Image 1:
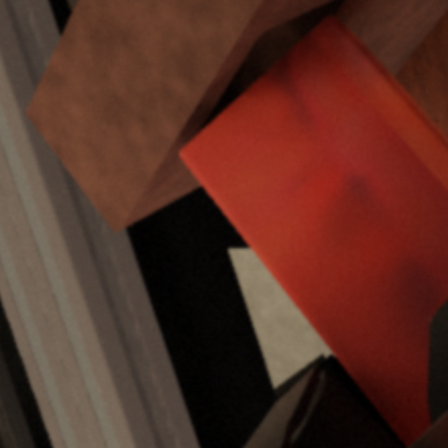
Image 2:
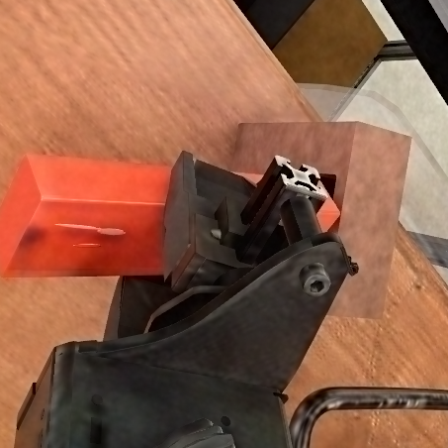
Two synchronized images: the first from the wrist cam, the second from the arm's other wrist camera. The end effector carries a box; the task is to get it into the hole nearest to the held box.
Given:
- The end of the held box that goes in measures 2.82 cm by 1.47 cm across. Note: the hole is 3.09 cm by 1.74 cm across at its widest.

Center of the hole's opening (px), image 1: (262, 79)
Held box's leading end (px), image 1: (268, 90)
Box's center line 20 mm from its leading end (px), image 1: (355, 201)
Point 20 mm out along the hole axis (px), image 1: (352, 188)
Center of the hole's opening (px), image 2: (310, 221)
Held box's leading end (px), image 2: (307, 227)
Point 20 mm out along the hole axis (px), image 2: (259, 212)
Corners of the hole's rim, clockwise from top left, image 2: (301, 172), (337, 174), (320, 275), (285, 266)
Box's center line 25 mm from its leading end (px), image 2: (245, 224)
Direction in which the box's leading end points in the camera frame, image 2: [0.75, 0.05, 0.66]
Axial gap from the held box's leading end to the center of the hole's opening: 3 mm
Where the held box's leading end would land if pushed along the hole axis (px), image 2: (313, 228)
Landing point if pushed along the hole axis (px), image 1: (257, 76)
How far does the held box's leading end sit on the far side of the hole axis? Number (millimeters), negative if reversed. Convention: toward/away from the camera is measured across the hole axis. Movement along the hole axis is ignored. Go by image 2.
-2
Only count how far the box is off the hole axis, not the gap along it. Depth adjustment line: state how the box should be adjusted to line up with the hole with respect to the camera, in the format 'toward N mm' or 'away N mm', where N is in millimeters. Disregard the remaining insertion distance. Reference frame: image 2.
away 2 mm
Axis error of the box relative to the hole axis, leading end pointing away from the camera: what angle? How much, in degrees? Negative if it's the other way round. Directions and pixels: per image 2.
5.8
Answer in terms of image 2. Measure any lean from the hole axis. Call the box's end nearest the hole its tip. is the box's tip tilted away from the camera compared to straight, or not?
yes
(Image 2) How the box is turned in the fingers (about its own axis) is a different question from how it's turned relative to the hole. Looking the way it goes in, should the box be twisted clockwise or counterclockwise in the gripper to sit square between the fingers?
It should be twisted counterclockwise in the gripper.
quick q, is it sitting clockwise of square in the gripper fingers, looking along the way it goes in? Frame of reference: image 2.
yes
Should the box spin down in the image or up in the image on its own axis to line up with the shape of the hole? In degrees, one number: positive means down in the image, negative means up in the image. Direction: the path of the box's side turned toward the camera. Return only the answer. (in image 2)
-41.6
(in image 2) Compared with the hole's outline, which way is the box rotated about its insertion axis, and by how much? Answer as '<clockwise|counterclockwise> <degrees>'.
clockwise 41.6
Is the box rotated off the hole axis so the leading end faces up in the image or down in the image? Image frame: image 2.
Up
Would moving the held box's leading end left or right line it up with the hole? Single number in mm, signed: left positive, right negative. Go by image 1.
0
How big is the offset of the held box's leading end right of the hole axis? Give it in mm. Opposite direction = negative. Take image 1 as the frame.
0
